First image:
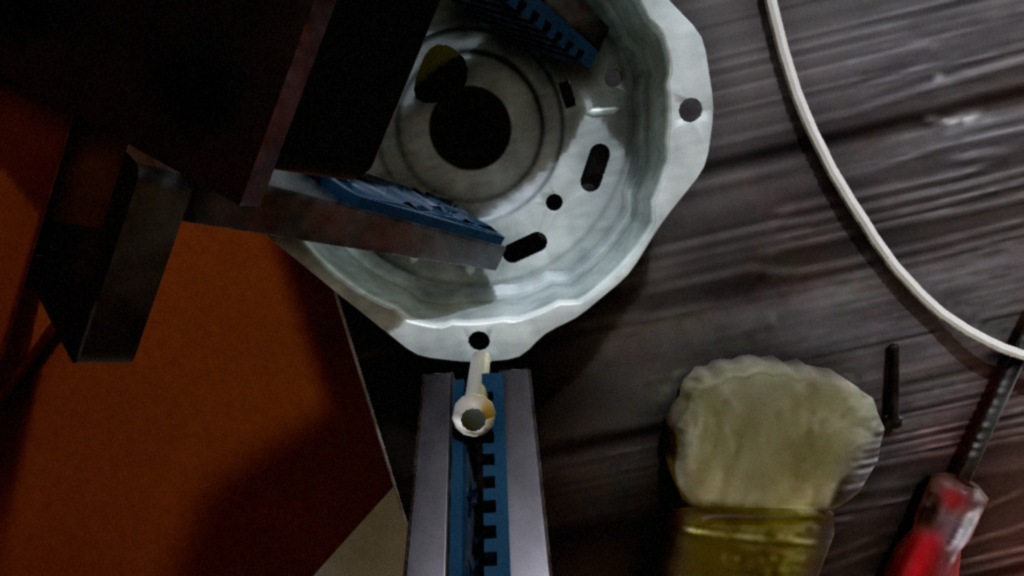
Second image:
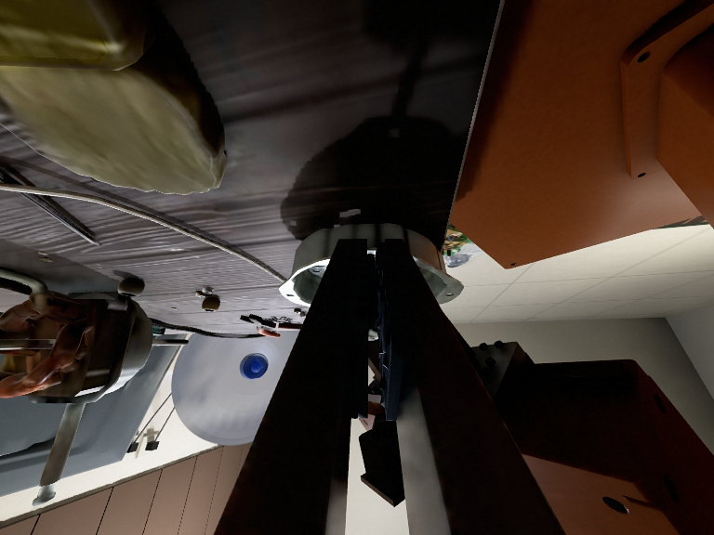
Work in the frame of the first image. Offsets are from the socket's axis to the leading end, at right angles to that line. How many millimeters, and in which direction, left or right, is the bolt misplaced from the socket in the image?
1.0 mm, right

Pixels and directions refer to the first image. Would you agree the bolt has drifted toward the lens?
No

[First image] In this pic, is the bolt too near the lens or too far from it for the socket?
Too far
